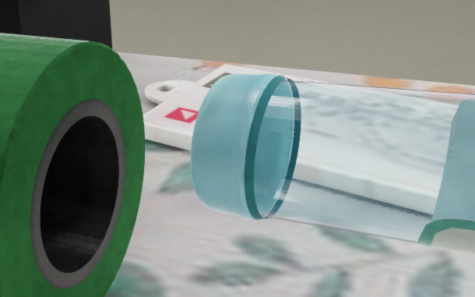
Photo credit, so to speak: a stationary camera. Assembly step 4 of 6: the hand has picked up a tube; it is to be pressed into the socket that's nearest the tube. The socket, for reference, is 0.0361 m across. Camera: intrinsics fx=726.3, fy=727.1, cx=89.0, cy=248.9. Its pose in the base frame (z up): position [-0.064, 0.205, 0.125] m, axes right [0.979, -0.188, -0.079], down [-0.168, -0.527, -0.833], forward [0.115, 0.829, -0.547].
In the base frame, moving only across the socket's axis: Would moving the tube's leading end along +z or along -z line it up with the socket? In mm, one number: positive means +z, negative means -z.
-7.5
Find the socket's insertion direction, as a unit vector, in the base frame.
[-0.77, 0.64, 0.00]
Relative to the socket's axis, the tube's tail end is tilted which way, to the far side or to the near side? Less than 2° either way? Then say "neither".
near side
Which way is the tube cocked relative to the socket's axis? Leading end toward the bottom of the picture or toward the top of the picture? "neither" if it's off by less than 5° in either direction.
neither
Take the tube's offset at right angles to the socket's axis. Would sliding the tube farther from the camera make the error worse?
Yes
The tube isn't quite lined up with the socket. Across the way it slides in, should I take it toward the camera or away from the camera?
toward
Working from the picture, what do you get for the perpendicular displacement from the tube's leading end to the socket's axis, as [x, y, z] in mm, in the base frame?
[-13.7, -16.5, -7.5]
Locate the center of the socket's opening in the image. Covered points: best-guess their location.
[82, 195]
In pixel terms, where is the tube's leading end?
[215, 142]
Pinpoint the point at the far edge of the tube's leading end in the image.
[237, 148]
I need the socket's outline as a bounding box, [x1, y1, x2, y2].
[40, 116, 118, 272]
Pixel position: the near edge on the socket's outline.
[42, 192]
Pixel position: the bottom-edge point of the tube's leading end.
[204, 207]
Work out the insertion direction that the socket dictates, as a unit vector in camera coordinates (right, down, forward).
[-0.87, -0.21, 0.44]
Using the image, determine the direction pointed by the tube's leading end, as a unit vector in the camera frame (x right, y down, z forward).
[-0.85, -0.19, 0.50]
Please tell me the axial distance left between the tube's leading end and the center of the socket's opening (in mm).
23.8 mm
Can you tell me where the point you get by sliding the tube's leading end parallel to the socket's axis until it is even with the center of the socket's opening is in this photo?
[123, 128]
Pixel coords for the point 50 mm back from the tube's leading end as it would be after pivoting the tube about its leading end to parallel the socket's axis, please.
[454, 177]
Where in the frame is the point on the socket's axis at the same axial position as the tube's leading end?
[179, 215]
